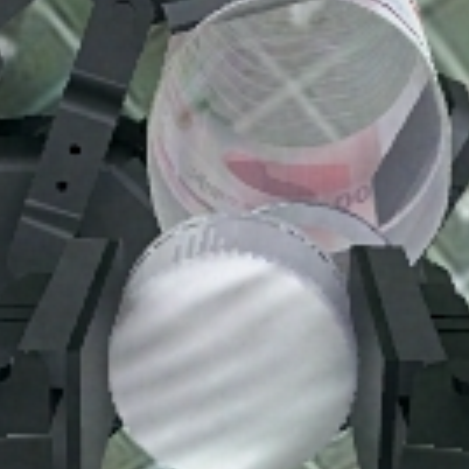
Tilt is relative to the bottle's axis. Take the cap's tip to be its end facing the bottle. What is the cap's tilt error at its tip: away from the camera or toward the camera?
The tip is off by 12° away from the camera.
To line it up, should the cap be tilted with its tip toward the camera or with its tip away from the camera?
Tilt it 12° with its tip toward the camera.
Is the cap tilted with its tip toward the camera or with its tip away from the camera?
It's tilted 12° with its tip away from the camera.
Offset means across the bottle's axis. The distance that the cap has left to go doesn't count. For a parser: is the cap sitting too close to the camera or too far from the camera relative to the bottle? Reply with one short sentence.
It is too close to the camera.
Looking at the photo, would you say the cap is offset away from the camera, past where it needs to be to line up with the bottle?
No
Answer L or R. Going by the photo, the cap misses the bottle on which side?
L
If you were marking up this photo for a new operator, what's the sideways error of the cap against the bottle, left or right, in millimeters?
Left, 9.3 mm
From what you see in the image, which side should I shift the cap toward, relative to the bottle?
The right
